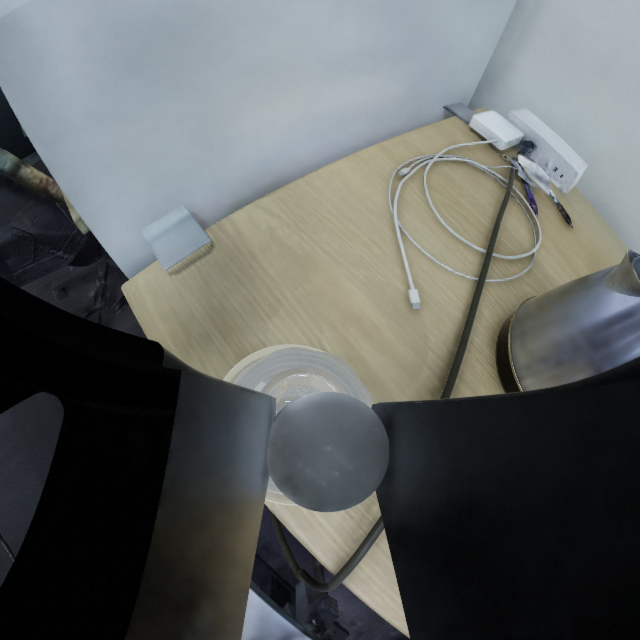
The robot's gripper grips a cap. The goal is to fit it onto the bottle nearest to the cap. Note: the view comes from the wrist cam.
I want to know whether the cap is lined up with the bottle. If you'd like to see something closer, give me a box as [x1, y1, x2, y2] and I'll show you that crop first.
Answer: [190, 300, 410, 520]
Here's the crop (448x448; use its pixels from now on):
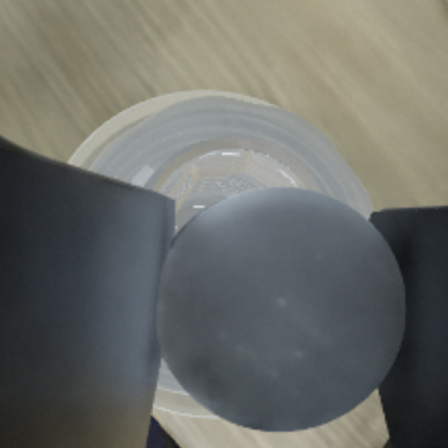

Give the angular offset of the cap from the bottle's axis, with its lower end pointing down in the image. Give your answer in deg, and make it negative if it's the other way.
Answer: 0

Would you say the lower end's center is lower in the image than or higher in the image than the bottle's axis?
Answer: lower

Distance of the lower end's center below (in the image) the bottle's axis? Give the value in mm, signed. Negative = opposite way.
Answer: 10

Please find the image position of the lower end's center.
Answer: (272, 306)

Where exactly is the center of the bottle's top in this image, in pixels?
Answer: (238, 228)

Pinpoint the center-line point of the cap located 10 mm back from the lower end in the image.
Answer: (282, 309)

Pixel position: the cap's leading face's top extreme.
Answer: (272, 189)

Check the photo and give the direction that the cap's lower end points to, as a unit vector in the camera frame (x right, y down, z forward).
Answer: [-0.09, 0.36, 0.93]

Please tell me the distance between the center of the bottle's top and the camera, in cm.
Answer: 8.8 cm

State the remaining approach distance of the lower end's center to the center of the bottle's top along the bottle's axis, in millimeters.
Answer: Hard to tell from nearly end-on: probably 5 to 16 mm. A side view would settle it.

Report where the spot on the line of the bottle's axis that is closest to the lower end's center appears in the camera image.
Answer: (242, 222)

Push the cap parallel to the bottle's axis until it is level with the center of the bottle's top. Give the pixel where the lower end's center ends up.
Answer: (265, 304)
